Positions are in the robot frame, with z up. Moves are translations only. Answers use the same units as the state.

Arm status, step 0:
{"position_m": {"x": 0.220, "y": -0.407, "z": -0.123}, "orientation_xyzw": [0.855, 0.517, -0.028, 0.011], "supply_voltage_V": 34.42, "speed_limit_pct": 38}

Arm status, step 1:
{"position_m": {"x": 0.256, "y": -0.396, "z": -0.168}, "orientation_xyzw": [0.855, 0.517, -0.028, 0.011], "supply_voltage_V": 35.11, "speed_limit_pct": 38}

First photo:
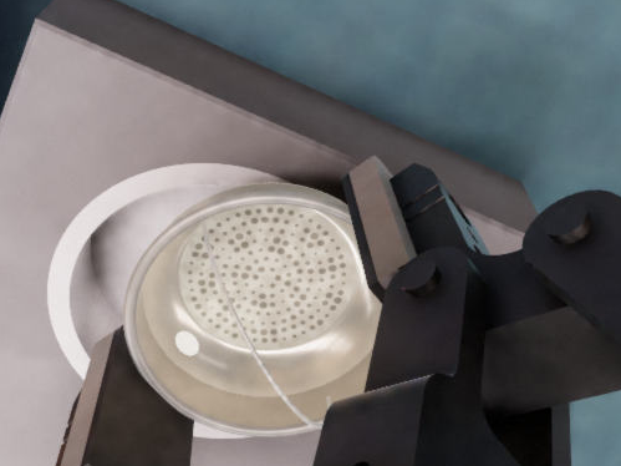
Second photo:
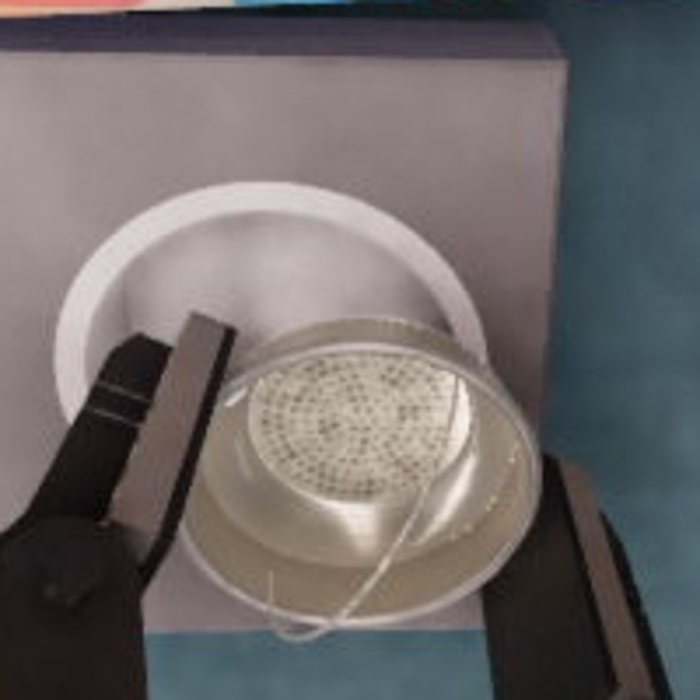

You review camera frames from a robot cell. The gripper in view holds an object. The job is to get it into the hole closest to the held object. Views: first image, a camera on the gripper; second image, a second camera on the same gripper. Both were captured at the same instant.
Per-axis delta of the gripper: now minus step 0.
{"x": 0.036, "y": 0.011, "z": -0.045}

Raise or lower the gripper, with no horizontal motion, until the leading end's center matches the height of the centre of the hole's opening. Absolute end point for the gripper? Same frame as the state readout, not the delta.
{"x": 0.256, "y": -0.396, "z": -0.169}

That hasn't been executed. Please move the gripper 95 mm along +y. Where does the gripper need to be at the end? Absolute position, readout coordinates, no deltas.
{"x": 0.256, "y": -0.301, "z": -0.168}
